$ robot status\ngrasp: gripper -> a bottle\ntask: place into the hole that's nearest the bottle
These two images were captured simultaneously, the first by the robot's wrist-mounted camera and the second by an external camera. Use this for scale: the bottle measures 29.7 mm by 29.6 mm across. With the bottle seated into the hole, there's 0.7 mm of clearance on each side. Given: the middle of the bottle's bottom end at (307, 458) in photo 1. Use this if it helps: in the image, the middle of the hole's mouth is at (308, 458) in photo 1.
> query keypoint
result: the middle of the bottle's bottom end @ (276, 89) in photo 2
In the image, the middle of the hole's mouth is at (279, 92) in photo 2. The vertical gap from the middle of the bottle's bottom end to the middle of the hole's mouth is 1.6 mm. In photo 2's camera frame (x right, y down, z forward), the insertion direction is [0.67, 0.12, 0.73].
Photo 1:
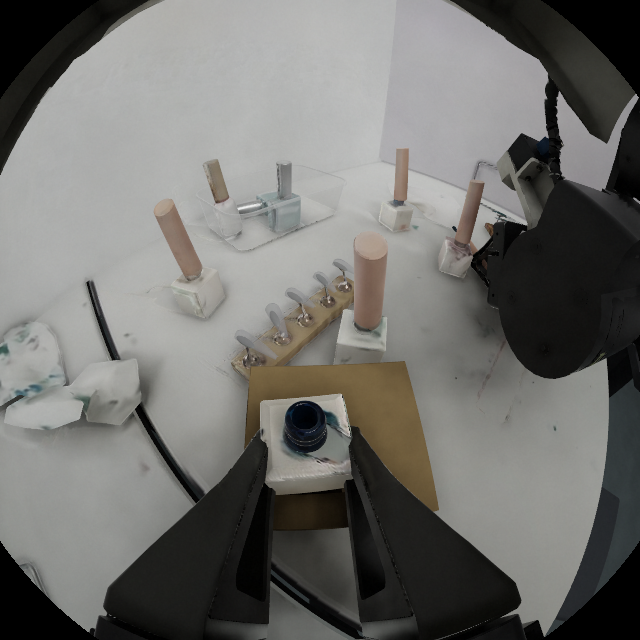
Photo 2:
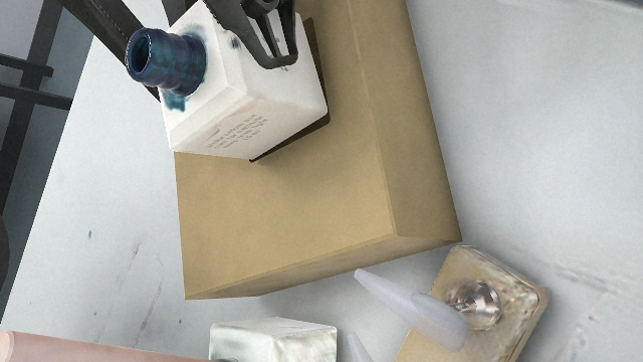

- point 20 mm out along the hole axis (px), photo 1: (308, 447)
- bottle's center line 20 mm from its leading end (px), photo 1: (306, 442)
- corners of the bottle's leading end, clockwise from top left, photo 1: (269, 429), (337, 423), (349, 487), (274, 495)
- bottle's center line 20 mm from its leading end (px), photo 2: (217, 74)
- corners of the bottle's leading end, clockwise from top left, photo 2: (230, 69), (301, 12), (331, 113), (253, 161)
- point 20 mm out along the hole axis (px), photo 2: (220, 72)
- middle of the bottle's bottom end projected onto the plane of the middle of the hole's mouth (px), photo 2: (280, 90)
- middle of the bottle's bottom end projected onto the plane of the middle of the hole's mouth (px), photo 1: (307, 459)
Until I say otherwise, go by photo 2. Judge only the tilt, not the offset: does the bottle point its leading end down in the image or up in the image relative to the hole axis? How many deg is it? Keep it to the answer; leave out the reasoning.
3.2 degrees up
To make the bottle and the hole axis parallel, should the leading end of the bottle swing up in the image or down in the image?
down
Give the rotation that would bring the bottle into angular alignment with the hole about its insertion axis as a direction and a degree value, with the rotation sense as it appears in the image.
clockwise 4.0 deg
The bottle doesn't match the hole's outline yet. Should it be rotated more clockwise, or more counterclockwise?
It should be rotated more clockwise.
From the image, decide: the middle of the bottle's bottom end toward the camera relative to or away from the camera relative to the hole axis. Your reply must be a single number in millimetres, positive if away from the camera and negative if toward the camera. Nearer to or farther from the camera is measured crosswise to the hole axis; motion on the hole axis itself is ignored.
-0.2
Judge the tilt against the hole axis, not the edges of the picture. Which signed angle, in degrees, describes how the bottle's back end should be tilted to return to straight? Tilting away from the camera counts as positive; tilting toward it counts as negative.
+3.5°
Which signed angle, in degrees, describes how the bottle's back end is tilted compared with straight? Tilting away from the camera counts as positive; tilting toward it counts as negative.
-3.5°
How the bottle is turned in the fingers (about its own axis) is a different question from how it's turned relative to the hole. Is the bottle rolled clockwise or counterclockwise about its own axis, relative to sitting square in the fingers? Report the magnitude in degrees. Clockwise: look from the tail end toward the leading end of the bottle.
5.7 degrees counterclockwise
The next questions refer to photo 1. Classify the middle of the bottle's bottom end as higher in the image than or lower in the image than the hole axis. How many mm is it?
0.3 mm lower
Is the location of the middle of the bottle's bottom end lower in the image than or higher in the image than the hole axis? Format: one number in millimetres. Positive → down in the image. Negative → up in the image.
0.3
